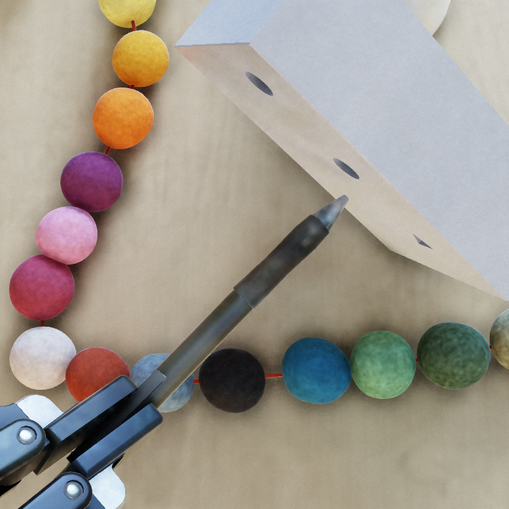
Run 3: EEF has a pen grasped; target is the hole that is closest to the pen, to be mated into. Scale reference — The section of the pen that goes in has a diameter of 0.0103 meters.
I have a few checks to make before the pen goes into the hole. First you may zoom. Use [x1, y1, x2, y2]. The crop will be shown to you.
[240, 140, 400, 300]
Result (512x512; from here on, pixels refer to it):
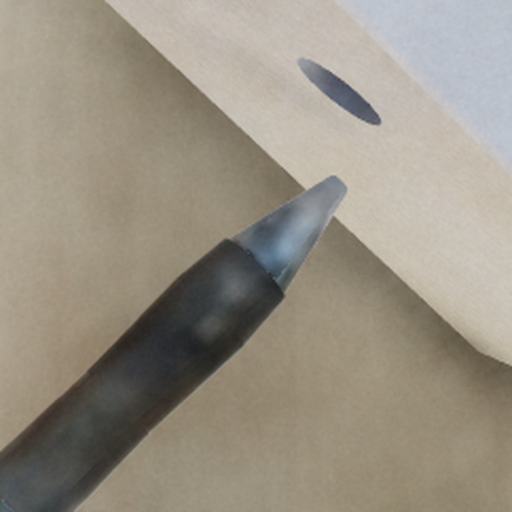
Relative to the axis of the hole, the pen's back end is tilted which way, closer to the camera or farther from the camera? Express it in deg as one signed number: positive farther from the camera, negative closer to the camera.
0.9
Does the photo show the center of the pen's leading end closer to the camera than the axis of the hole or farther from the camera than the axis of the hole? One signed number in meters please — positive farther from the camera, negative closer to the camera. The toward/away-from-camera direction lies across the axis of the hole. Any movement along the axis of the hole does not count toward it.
0.0080
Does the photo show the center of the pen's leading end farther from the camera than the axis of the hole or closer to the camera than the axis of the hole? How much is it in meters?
farther, 0.0080 m
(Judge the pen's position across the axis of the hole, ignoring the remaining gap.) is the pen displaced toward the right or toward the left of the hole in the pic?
toward the right
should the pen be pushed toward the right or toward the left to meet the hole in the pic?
toward the left
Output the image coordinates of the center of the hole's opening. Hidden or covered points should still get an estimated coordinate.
x=339, y=91
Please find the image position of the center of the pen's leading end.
x=341, y=181
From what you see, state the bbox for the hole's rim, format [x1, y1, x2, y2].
[296, 57, 381, 125]
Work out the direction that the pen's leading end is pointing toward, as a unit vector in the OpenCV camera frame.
[0.70, -0.71, 0.03]
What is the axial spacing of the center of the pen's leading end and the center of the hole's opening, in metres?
0.0059 m
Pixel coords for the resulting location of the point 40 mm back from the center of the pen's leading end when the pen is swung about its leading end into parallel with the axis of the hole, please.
x=111, y=472
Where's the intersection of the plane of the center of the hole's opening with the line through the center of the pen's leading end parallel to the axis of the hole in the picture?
x=374, y=139
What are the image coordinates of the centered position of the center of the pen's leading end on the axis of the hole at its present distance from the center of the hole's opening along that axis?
x=304, y=135
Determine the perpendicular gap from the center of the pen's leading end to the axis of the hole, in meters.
0.0101 m
